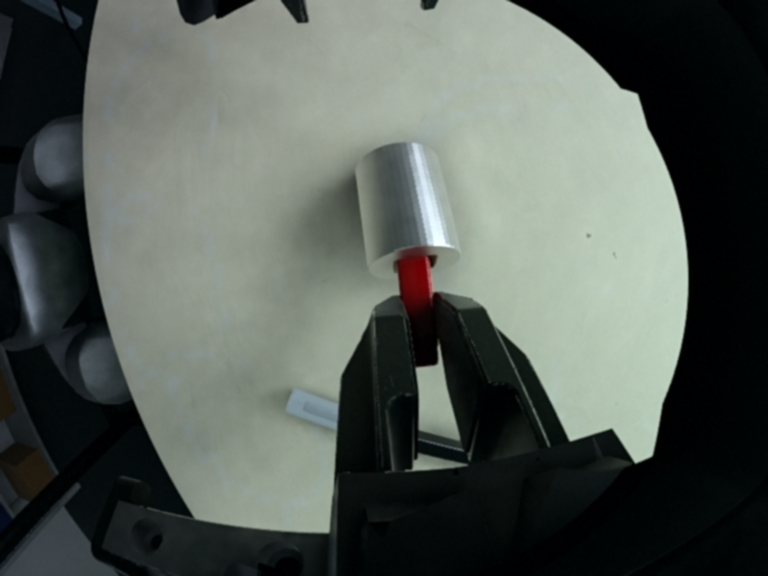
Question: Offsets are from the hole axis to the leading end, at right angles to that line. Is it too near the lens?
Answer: Yes

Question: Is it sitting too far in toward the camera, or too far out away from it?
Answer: Too far in toward the camera

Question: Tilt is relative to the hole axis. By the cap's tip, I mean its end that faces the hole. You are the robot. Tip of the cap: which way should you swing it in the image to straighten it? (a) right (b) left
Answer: b

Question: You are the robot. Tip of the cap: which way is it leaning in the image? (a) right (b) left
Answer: a

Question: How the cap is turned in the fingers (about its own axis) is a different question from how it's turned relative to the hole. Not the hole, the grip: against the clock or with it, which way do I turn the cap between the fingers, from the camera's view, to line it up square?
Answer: with

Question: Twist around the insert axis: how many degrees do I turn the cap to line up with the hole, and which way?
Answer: 8°, clockwise

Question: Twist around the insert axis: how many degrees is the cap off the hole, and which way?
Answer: 8°, counterclockwise
